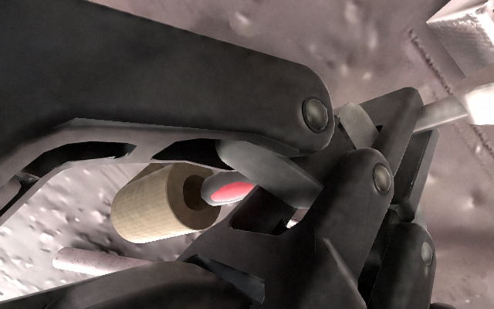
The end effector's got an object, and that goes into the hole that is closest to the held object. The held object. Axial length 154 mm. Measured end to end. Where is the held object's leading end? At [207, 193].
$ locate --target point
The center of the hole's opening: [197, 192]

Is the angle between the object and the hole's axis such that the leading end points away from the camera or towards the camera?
away
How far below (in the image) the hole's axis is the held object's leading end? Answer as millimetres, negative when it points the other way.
+2
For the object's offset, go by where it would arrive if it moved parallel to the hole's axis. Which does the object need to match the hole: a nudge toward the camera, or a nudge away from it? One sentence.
It needs a nudge toward the camera.
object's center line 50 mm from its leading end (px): [267, 172]
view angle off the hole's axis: 45 degrees
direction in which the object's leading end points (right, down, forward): [-0.67, 0.30, 0.68]
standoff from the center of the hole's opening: 5 mm
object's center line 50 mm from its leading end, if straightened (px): [279, 170]
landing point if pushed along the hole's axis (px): [202, 194]
